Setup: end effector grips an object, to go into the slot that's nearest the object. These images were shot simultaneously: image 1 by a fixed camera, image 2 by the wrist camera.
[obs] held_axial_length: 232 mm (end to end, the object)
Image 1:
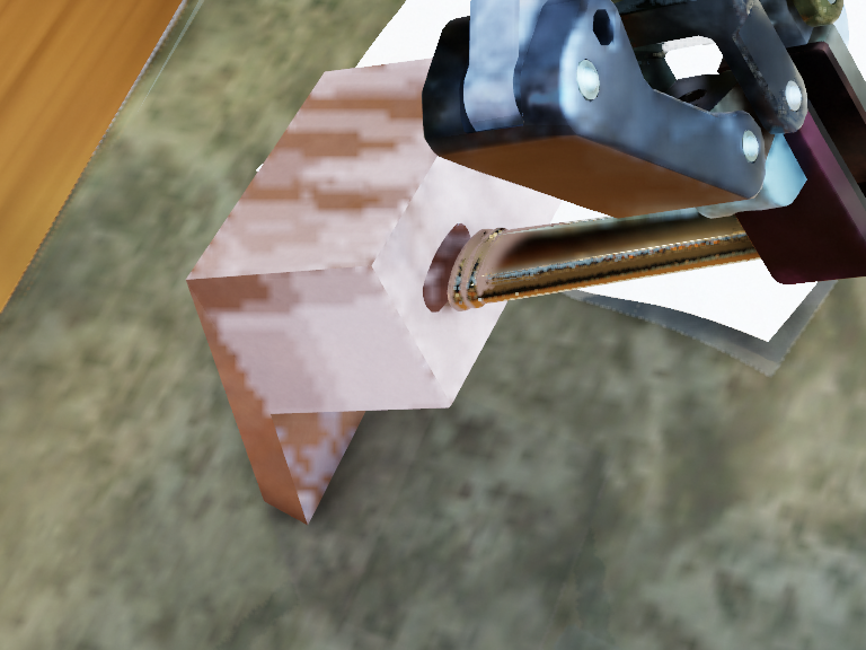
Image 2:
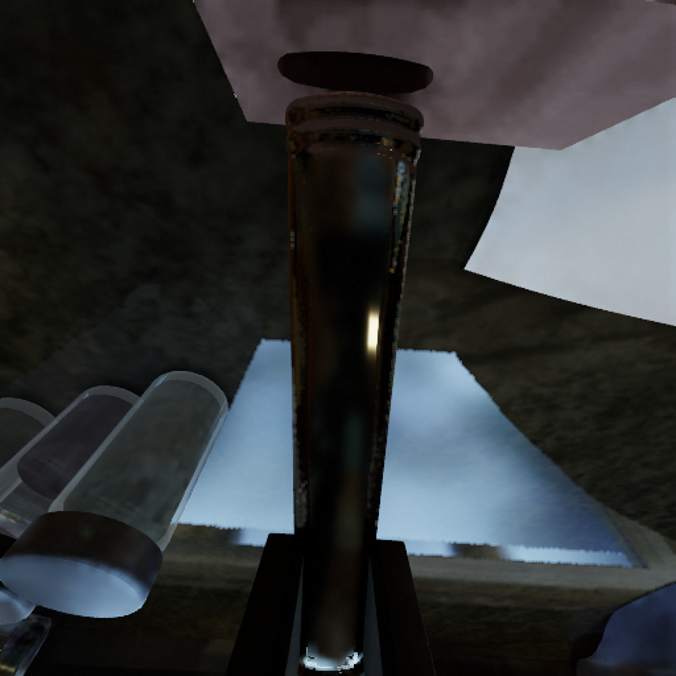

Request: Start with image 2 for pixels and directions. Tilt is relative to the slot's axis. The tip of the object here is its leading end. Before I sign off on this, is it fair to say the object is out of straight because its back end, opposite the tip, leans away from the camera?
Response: No
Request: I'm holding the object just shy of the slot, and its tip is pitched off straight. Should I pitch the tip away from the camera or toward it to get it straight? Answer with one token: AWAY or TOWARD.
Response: TOWARD
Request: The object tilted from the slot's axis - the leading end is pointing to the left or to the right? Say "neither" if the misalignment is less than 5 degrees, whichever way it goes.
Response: neither
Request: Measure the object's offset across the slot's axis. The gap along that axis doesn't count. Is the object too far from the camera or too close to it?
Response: Too far from the camera, by 1.7 mm.
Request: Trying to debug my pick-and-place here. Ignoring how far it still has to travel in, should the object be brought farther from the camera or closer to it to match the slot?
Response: Closer
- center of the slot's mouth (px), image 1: (447, 267)
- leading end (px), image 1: (462, 271)
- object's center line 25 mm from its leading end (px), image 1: (564, 256)
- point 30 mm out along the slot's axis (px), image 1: (574, 258)
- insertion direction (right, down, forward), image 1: [-0.82, 0.05, 0.56]
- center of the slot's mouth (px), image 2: (355, 74)
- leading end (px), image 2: (355, 101)
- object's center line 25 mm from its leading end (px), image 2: (348, 268)
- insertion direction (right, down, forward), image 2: [0.05, -0.98, -0.21]
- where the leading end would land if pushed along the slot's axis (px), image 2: (356, 81)
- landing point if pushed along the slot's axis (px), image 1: (451, 272)
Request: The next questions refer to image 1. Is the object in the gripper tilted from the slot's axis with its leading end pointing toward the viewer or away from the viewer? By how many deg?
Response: away, 2 degrees
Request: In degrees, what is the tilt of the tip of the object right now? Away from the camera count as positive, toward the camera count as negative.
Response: +2°
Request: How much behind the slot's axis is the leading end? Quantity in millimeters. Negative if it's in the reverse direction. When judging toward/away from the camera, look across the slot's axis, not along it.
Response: 1.4
